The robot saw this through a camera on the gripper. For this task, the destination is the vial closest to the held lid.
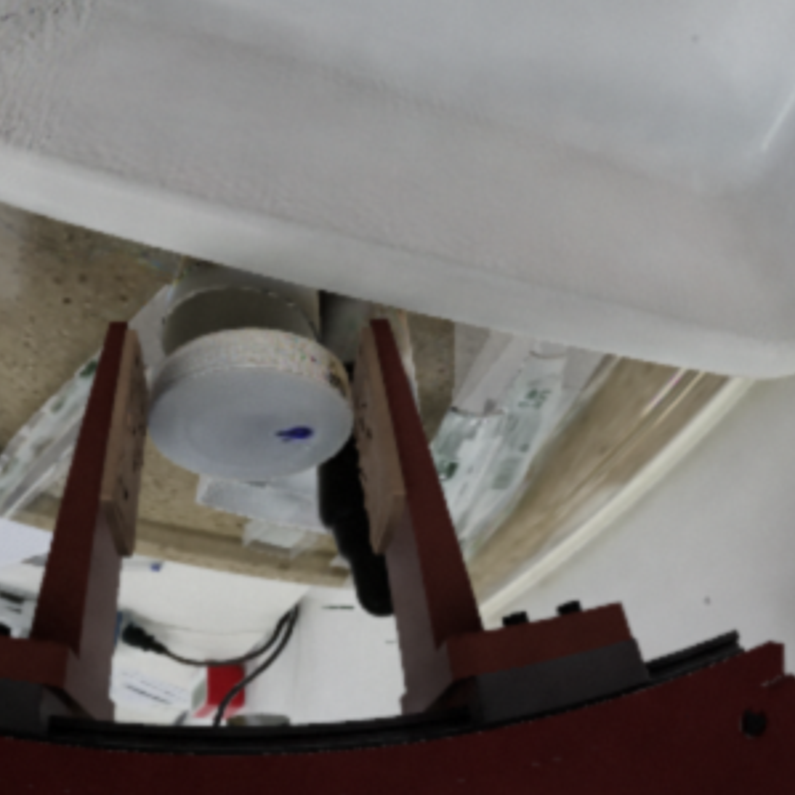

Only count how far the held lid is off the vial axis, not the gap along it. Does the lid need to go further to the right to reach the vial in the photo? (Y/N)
N

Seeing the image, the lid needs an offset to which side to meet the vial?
The left

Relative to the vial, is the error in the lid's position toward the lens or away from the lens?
Toward the lens

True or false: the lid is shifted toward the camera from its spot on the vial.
True

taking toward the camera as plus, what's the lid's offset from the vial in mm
+5.5 mm

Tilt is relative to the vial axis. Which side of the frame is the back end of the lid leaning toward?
Right
